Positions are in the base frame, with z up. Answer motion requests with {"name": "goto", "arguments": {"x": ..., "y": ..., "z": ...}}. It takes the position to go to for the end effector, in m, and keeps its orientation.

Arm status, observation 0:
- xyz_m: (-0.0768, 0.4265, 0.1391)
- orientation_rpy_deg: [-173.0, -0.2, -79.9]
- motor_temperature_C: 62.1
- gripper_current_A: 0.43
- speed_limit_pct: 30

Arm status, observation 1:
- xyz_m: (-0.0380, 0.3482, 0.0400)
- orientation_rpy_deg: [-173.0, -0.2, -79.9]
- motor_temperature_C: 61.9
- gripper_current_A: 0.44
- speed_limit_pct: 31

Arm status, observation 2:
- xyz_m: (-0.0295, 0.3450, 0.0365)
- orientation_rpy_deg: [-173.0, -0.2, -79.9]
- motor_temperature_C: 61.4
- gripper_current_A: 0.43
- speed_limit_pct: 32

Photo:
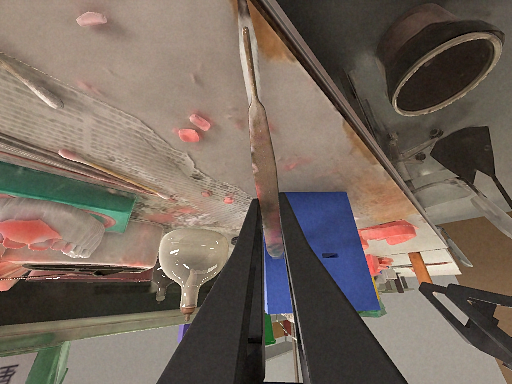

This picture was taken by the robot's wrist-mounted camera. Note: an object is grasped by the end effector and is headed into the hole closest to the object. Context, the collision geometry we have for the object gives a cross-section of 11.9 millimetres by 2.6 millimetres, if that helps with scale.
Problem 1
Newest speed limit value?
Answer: 32%

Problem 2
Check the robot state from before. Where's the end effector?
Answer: (-0.0295, 0.3450, 0.0365)
